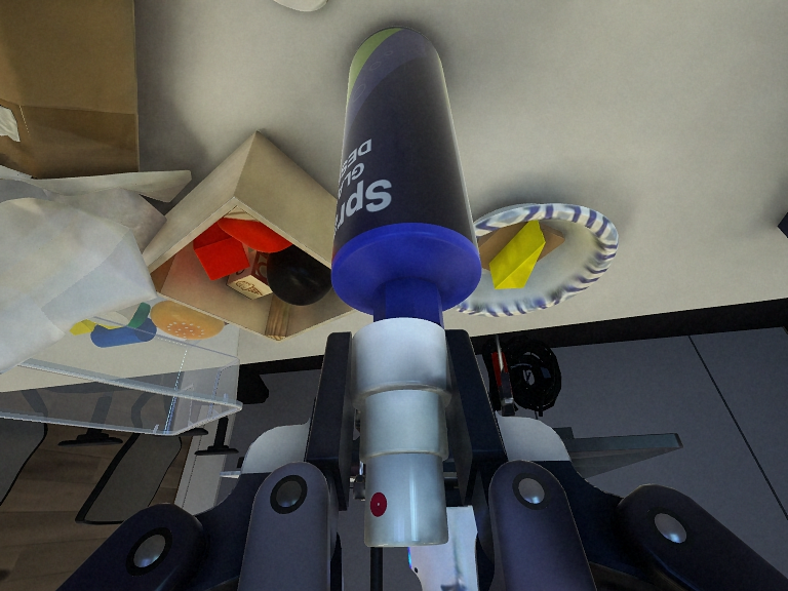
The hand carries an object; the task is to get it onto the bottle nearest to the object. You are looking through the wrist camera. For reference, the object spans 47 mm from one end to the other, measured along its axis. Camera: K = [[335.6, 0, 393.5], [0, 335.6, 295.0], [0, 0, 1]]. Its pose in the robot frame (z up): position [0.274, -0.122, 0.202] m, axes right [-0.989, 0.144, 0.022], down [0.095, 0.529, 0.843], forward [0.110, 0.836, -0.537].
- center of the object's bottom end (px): [399, 341]
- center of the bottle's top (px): [409, 334]
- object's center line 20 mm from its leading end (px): [403, 412]
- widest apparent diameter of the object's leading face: 96 px
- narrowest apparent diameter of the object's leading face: 44 px
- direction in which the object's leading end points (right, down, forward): [-0.03, -0.82, 0.57]
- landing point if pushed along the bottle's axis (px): [399, 326]
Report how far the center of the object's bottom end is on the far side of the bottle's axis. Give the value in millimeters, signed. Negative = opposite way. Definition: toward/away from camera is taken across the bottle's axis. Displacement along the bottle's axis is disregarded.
-6.1
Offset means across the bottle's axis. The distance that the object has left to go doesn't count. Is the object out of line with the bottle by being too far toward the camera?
Yes
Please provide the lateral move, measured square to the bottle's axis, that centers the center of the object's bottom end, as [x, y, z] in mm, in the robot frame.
[-2.4, 6.3, 0.0]
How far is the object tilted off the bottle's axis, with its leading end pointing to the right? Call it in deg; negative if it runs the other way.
-1
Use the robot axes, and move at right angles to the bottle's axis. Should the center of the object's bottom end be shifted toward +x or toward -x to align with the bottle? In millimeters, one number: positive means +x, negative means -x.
-2.4
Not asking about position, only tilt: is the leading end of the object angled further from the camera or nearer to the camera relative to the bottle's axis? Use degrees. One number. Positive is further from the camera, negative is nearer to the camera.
2
